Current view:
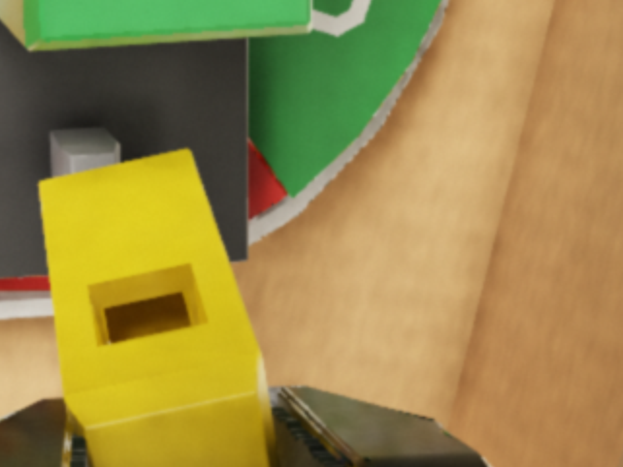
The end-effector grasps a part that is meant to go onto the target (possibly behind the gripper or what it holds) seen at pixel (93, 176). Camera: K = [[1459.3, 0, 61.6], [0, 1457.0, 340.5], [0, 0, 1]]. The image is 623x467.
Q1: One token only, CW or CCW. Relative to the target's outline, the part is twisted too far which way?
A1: CCW
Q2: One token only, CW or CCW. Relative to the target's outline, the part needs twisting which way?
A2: CW
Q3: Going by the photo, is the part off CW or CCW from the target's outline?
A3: It's off 11° CCW.
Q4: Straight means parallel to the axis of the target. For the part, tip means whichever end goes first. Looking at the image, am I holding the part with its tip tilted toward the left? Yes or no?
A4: No
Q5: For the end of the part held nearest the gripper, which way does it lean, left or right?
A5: left
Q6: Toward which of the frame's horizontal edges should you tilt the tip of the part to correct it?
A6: Toward the bottom edge
